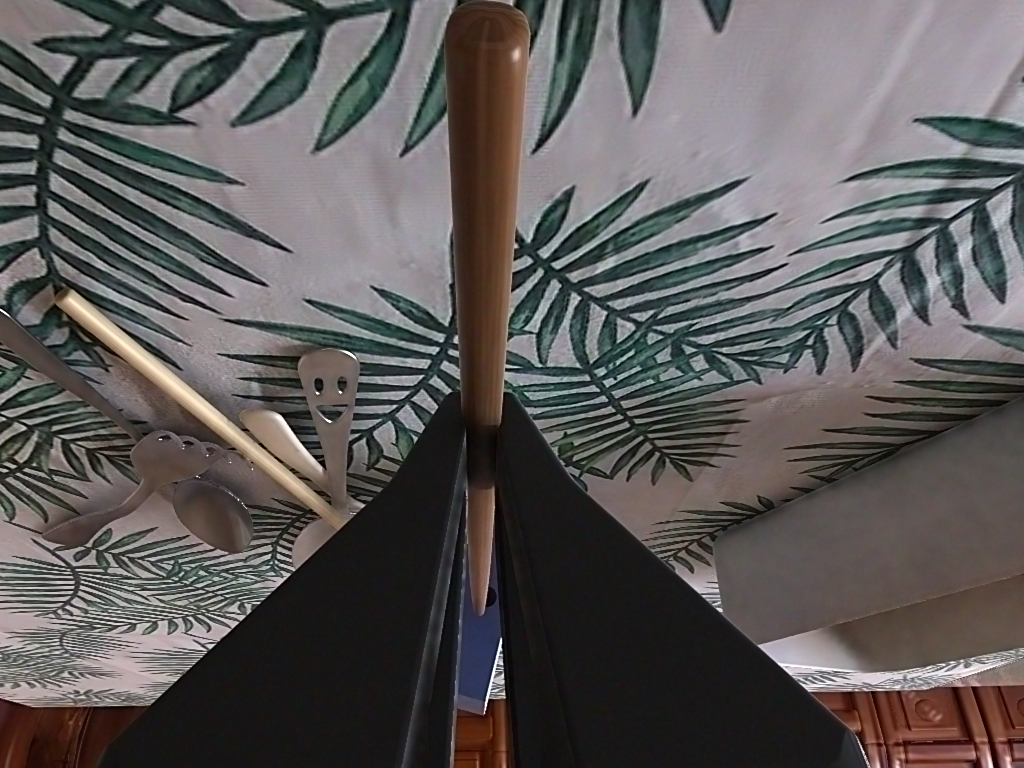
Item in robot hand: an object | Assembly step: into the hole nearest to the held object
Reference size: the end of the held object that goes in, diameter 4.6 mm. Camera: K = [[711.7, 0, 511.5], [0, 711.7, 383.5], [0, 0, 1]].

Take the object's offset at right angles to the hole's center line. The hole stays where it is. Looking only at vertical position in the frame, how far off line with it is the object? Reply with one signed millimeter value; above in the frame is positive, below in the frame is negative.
-6 mm
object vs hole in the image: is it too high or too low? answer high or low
low
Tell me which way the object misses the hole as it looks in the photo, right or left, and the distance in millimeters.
Left, 2 millimeters
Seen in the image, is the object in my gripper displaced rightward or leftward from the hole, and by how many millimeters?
Leftward, 2 mm
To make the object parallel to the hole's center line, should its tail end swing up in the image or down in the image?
up
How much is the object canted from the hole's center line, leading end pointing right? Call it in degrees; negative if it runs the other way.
0
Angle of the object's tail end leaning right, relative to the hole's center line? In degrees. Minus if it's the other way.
0
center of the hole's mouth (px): (486, 596)
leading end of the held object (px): (478, 611)
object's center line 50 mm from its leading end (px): (479, 579)
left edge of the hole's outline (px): (475, 596)
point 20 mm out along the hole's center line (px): (487, 579)
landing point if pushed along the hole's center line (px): (478, 614)
